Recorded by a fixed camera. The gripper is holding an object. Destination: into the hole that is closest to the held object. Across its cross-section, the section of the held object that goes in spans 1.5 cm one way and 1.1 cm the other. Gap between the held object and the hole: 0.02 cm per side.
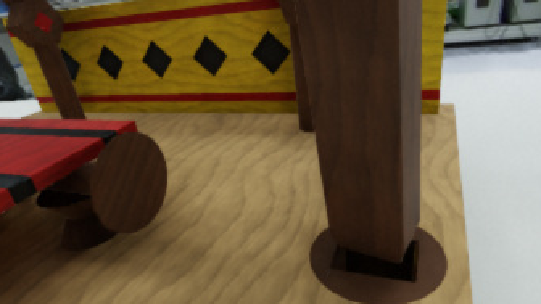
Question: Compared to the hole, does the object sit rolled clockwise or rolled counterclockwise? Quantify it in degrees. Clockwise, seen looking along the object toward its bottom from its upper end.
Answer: Clockwise, 12 degrees

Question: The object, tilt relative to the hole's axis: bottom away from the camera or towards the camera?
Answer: Away

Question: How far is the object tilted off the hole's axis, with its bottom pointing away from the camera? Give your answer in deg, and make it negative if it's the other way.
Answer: +5

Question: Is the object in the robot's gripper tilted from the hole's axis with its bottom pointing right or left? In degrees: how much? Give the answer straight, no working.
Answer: Right, 3 degrees
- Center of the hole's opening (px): x=375, y=254
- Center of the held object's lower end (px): x=375, y=241
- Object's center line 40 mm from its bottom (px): x=361, y=48
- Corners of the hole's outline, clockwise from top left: x=344, y=232, x=416, y=241, x=412, y=280, x=331, y=267
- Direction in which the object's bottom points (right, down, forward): [0.19, 0.84, 0.51]
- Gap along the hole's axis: 3.4 mm
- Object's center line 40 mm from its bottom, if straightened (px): x=374, y=43
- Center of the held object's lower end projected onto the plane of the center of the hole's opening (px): x=375, y=254
